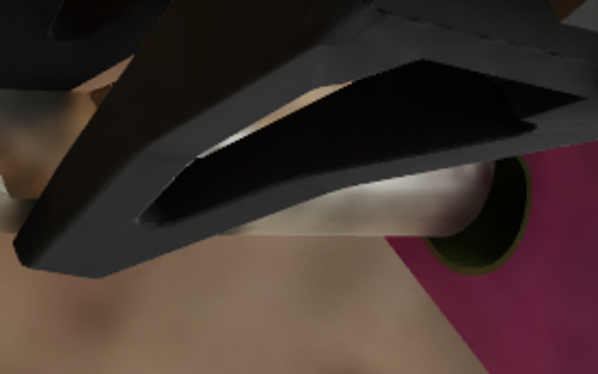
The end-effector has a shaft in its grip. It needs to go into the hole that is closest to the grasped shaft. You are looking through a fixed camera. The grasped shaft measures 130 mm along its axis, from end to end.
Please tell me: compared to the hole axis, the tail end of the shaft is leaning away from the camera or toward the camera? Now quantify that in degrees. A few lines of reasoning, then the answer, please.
If it were straight, the shaft would be seen about 46° from end-on
It's seen about 48° from end-on
Its tail end leans 48 - 46 = 2° away from the camera, so its leading end points toward the camera
Answer: Away, 2°
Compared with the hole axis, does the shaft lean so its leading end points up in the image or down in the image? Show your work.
Leading end at (451, 159)
50 mm back along its center line: (145, 152)
If it were straight, that would be at (154, 171)
The difference has a component of 19.9 px up in the image
At about 8.23 px/mm, that's 19.9 / 8.23 = 2.4 mm
Its tail end leans asin(2.4 / 50) = 3° that way, so its leading end points down in the image
Answer: Down
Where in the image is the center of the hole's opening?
(470, 189)
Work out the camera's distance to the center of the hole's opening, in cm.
59.0 cm
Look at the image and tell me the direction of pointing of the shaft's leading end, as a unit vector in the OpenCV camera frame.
[0.75, 0.01, 0.66]
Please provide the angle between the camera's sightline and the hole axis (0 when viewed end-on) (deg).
46°
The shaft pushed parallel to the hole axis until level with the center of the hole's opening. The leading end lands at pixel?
(459, 158)
